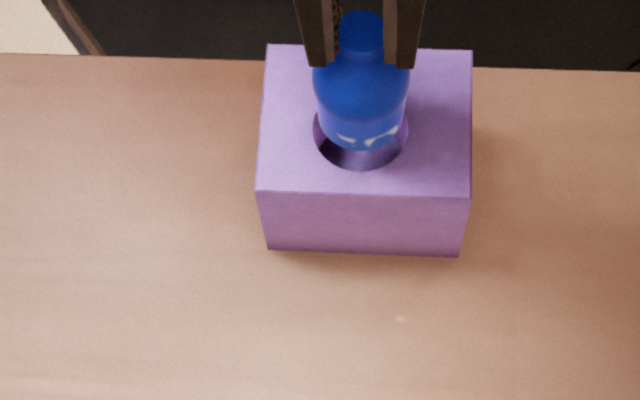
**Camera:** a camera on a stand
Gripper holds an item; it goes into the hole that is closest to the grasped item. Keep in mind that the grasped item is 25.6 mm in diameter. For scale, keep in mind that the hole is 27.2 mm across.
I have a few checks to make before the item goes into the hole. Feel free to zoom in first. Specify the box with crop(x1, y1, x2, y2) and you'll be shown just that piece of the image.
crop(230, 0, 500, 270)
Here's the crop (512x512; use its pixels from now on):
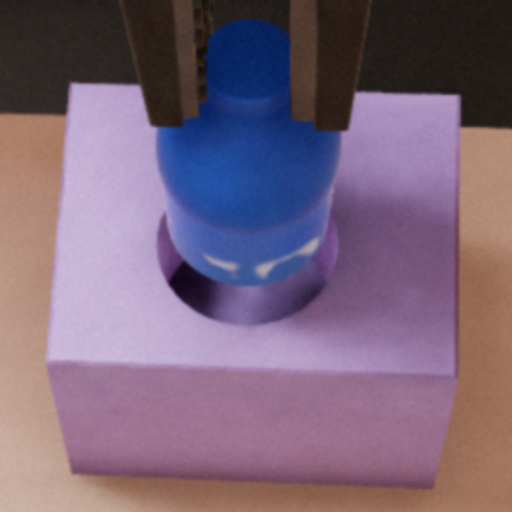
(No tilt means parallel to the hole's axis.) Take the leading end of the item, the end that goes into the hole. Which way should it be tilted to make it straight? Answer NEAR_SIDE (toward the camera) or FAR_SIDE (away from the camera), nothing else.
FAR_SIDE
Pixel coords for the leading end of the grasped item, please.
[247, 217]
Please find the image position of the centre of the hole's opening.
[247, 242]
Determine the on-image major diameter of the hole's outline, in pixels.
182 px
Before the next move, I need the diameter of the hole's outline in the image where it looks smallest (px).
162 px
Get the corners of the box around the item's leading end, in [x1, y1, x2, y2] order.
[167, 149, 328, 288]
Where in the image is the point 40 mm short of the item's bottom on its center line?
[249, 62]
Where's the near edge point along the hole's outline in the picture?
[247, 325]
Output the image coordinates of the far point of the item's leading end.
[246, 148]
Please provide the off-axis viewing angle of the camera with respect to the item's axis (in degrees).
30°
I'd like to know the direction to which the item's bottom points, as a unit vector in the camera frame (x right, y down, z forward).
[0.03, 0.44, 0.90]
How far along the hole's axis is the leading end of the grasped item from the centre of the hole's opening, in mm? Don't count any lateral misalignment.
8 mm
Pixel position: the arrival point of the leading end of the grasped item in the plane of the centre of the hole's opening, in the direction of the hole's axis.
[247, 243]
